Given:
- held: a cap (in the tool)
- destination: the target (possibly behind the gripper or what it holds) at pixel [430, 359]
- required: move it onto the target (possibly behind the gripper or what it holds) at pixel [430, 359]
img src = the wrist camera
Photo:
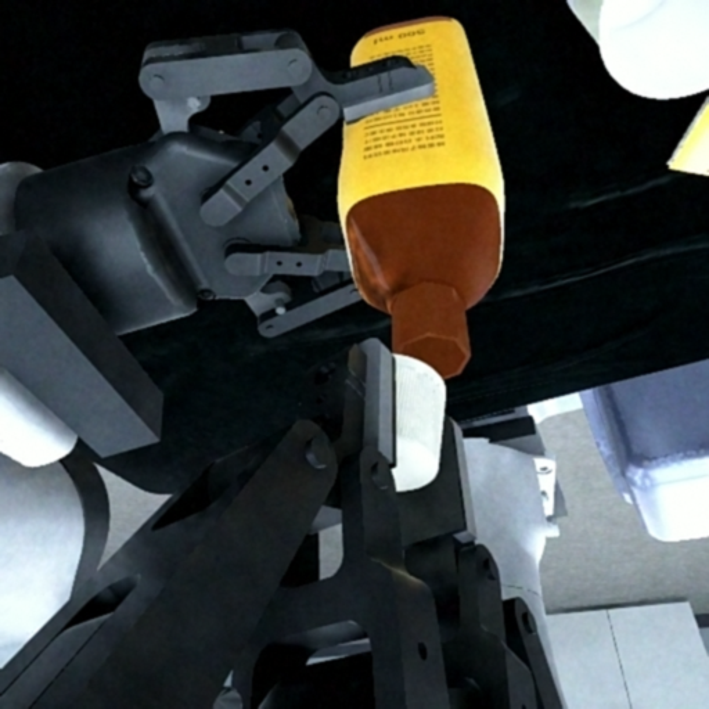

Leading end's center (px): (394, 387)
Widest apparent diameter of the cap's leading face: 103 px
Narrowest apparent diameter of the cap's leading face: 62 px
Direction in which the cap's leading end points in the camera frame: [0.19, -0.74, 0.64]
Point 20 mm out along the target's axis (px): (434, 414)
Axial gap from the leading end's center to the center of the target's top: 11.9 mm
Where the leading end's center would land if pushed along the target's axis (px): (394, 355)
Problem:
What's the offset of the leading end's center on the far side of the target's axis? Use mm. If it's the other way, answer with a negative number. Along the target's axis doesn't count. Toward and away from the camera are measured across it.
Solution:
-2.2
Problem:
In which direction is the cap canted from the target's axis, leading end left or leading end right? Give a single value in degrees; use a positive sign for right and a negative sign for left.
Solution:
8
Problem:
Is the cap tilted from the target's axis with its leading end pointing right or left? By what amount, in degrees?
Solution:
8° right
